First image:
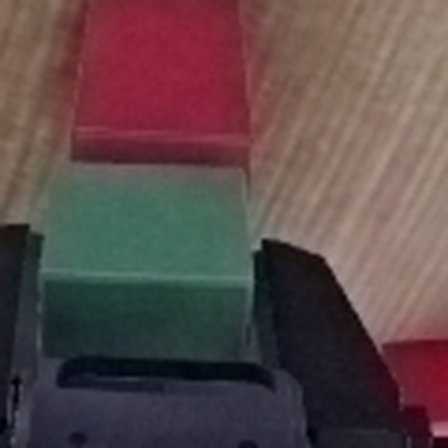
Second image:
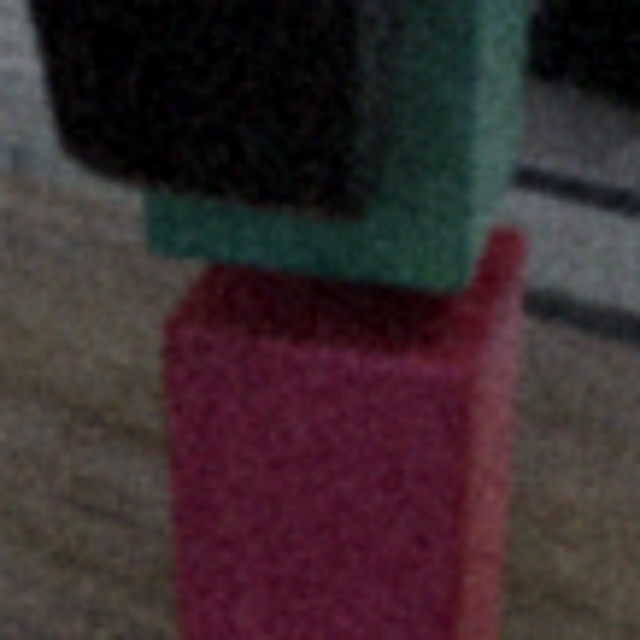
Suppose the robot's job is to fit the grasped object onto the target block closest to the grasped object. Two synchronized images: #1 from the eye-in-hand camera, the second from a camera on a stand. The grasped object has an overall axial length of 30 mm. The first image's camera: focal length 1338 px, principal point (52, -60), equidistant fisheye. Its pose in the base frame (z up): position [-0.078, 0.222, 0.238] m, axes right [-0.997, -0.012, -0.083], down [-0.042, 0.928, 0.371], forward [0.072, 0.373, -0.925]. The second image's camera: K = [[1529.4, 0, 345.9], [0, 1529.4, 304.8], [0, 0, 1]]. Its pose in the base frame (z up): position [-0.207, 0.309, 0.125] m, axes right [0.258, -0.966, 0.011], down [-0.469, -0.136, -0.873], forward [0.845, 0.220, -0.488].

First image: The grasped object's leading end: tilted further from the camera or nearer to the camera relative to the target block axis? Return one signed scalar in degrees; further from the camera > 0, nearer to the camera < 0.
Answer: 0
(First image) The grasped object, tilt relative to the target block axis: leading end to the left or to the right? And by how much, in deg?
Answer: Left, 1°
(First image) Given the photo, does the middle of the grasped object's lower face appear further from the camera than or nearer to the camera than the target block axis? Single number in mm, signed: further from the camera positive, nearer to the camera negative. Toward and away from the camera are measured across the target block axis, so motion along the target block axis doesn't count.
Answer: 1.7
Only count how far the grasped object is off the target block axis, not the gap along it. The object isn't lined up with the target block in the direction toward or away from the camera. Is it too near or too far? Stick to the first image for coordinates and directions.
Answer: Too far
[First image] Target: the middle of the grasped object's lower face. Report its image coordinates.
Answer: (145, 239)
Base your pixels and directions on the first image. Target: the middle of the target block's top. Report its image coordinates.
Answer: (158, 211)
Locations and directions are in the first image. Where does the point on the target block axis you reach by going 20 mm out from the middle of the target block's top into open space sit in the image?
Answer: (156, 284)
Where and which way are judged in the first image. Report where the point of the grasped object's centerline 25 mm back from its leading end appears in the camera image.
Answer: (143, 338)
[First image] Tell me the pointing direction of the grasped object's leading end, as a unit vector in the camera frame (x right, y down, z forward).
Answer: [0.07, -0.37, 0.92]
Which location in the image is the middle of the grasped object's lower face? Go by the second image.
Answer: (342, 206)
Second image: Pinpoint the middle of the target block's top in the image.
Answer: (355, 270)
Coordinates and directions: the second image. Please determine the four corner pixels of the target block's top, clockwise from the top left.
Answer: (256, 190), (530, 225), (477, 369), (156, 322)
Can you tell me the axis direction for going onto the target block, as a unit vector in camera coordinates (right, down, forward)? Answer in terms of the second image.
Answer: [-0.01, 0.87, 0.49]
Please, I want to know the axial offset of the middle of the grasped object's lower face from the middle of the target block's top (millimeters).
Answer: 5.7 mm
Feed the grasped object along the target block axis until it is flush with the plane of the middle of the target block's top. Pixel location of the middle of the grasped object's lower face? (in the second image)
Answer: (342, 259)
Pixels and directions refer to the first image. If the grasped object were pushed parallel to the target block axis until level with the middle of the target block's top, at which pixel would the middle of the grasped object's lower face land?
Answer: (146, 220)
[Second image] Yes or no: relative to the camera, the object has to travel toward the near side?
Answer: Yes
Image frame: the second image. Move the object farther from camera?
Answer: No
